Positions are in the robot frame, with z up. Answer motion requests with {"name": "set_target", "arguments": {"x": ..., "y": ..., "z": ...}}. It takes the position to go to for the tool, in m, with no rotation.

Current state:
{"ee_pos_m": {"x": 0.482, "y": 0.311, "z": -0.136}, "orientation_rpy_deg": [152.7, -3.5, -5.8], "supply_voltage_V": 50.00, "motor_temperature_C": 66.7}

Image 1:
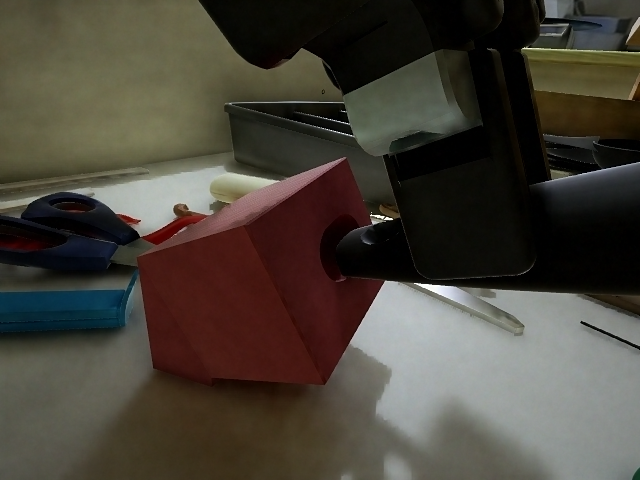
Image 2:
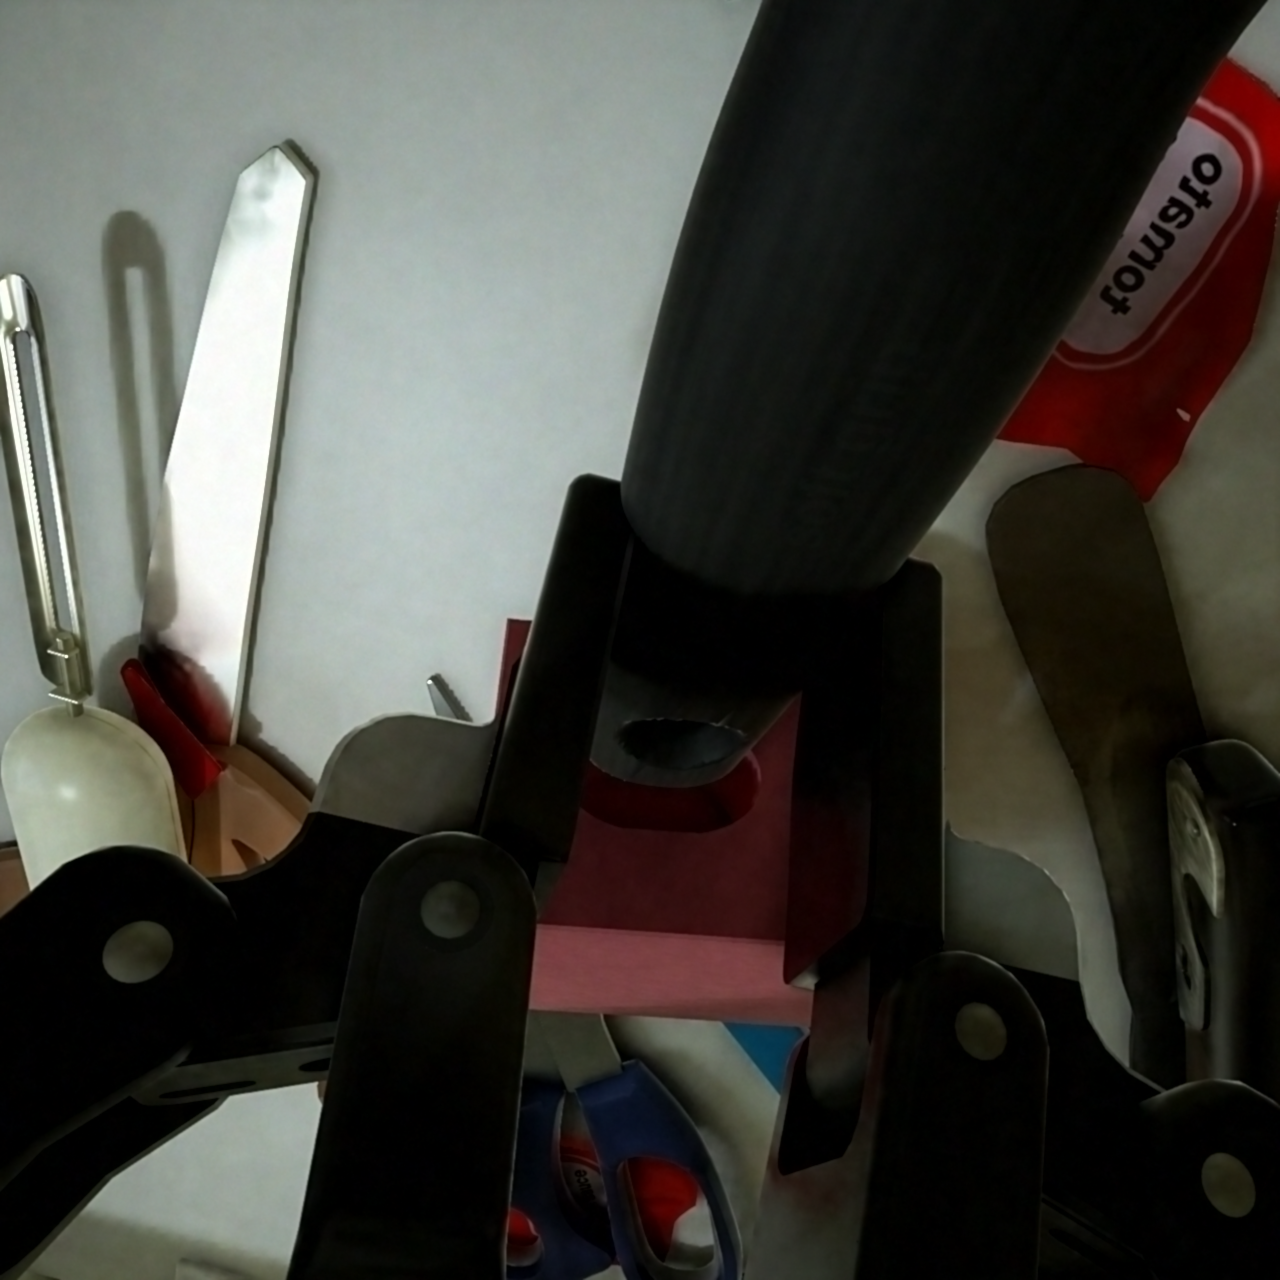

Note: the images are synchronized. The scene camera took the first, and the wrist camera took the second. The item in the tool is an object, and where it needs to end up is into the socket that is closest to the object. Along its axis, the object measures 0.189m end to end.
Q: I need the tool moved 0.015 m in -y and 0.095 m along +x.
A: {"name": "set_target", "arguments": {"x": 0.577, "y": 0.296, "z": -0.136}}
